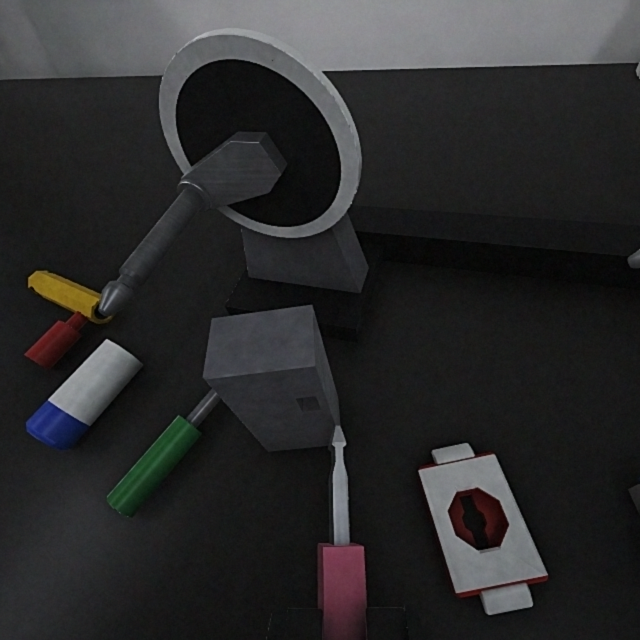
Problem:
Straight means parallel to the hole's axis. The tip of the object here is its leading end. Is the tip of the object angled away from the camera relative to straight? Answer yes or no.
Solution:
no
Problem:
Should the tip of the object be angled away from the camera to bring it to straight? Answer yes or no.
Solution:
yes
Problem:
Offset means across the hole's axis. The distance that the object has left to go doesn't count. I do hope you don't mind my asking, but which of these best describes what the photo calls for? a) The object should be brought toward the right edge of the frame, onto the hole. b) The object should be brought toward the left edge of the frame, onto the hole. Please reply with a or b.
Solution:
b
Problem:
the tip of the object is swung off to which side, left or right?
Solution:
right
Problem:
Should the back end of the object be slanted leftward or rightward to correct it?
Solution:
It should be slanted rightward.
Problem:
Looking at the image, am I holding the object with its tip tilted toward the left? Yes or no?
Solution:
No
